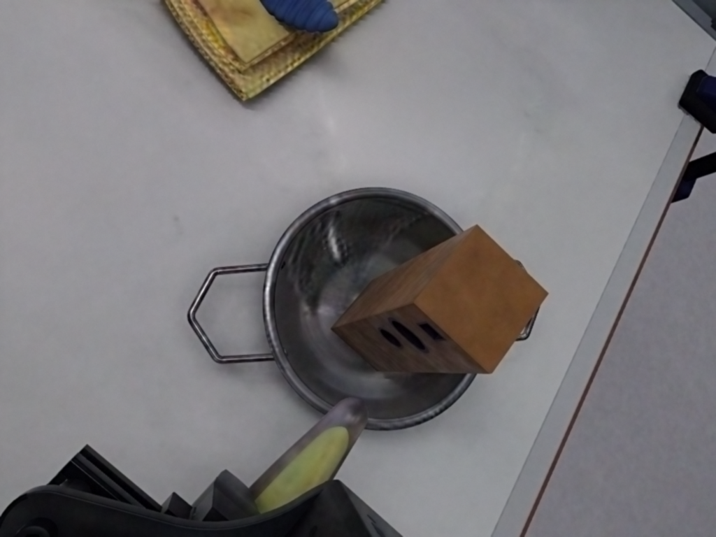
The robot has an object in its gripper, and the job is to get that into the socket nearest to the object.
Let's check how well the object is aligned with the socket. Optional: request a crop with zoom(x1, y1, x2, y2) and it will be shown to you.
zoom(230, 280, 470, 520)
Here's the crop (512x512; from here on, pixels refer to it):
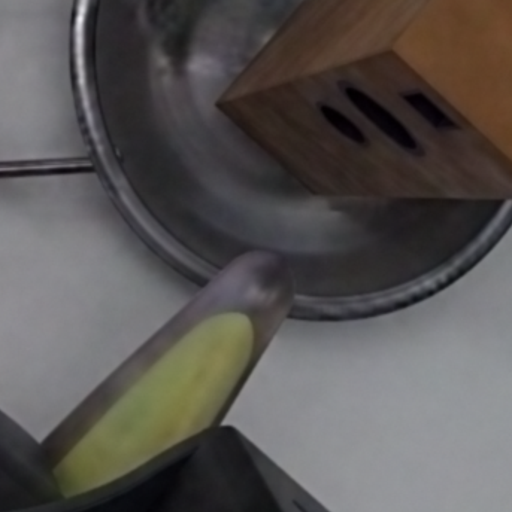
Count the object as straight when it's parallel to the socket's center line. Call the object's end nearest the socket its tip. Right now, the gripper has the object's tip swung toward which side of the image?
Right
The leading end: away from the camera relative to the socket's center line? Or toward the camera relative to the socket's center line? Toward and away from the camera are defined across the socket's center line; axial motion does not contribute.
Away
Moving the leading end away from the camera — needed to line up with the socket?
No
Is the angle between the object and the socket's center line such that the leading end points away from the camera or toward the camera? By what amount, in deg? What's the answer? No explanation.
Toward, 4°
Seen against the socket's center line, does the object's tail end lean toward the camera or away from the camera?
Away
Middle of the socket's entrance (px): (381, 118)
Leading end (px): (284, 258)
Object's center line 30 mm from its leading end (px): (137, 428)
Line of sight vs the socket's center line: 74°
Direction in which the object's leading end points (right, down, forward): [0.67, -0.70, 0.24]
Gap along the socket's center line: 24 mm
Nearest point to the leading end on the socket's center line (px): (277, 248)
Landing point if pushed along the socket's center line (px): (386, 129)
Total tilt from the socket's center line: 5°
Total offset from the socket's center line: 3 mm
